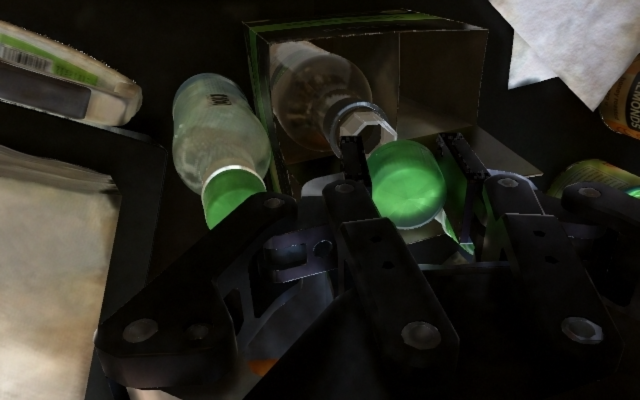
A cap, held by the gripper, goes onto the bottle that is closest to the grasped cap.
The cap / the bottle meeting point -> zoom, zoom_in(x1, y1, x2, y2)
zoom_in(320, 70, 480, 230)
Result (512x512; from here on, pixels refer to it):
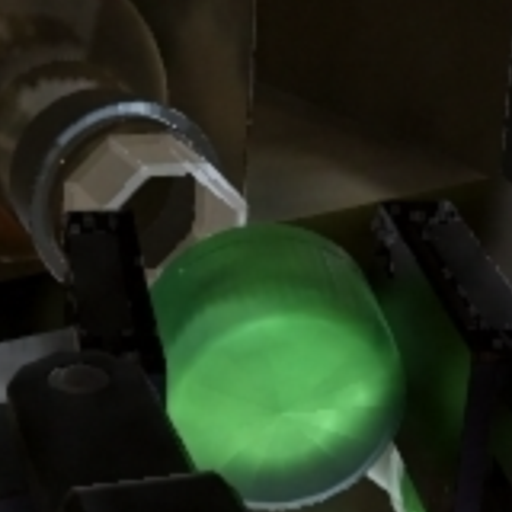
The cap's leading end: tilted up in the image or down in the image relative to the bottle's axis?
Up
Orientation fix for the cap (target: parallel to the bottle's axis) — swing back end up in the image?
Yes
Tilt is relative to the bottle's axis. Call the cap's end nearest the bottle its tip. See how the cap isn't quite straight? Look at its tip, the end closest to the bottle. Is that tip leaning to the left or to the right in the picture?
Right
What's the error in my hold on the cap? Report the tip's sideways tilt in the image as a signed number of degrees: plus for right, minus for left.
14°
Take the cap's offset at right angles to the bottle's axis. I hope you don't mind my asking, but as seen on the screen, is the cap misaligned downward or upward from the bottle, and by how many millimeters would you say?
Downward, 2.4 mm
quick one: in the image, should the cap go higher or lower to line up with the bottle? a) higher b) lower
a
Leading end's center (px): [255, 330]
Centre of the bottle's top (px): [171, 241]
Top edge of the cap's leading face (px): [266, 222]
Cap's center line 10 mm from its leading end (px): [270, 377]
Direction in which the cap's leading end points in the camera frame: [-0.02, -0.53, 0.85]
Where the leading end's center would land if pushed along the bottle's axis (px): [175, 259]
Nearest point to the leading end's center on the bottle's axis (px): [250, 310]
